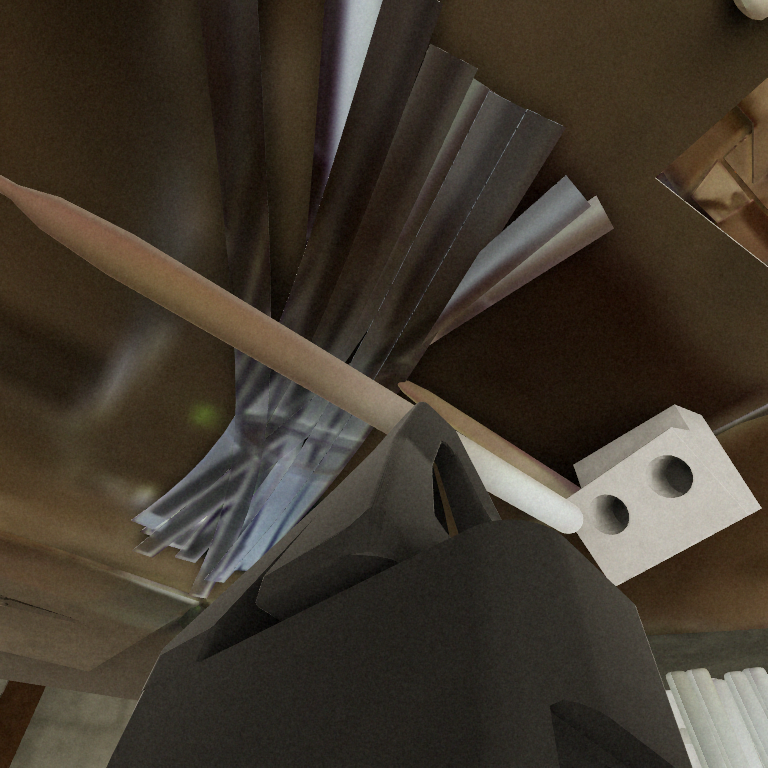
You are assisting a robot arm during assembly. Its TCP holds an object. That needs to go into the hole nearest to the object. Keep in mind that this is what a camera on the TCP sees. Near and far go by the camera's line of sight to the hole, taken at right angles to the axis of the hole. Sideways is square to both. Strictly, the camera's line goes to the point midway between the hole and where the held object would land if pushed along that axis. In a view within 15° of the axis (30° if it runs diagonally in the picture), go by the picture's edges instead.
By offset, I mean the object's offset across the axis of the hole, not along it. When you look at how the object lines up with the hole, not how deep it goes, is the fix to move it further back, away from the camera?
No
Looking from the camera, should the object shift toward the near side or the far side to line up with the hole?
Near side
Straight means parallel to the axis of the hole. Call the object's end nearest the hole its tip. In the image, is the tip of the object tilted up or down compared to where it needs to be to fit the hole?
down
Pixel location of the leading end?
[570, 519]
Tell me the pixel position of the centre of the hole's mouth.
[608, 514]
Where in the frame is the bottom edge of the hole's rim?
[615, 534]
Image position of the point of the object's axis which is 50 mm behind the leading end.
[502, 479]
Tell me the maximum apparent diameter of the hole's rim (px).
44 px
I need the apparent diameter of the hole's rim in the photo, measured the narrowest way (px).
38 px
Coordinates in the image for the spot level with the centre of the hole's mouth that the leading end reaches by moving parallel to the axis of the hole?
[602, 513]
